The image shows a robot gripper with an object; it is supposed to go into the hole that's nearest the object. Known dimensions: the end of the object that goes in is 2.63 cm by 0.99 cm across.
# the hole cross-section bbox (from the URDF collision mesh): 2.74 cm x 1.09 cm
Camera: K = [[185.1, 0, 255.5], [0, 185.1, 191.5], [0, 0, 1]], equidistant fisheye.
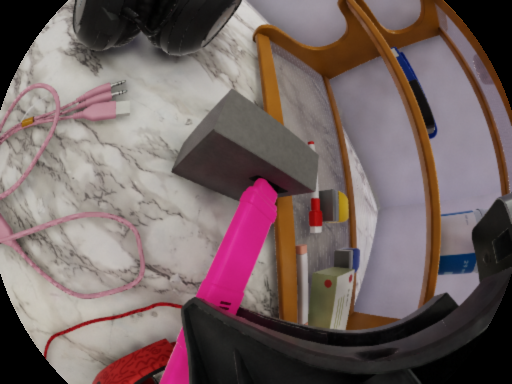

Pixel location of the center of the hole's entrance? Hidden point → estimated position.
(268, 185)
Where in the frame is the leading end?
(268, 185)
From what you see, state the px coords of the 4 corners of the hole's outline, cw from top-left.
(247, 178), (258, 174), (289, 191), (277, 193)
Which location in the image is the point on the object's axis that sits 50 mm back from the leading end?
(235, 261)
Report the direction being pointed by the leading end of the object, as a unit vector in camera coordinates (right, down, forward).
[0.37, -0.83, 0.41]
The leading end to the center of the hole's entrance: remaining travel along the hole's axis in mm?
1.7 mm
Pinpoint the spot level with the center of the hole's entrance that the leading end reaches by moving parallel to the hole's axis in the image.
(268, 183)
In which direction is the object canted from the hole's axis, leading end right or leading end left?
Right
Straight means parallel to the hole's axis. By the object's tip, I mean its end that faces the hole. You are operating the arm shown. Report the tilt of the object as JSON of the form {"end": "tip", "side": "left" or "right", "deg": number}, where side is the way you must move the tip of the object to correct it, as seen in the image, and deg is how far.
{"end": "tip", "side": "left", "deg": 10}
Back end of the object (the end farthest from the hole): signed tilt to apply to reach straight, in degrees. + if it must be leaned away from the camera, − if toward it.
7°
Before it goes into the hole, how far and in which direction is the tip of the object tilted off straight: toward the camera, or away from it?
7° away from the camera
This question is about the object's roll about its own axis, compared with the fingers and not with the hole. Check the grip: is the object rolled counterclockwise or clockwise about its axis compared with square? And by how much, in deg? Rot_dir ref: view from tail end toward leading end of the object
Counterclockwise, 2 degrees
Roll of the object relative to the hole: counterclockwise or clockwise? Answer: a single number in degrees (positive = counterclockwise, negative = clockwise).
-13
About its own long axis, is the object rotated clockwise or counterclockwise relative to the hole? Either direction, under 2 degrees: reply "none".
Clockwise
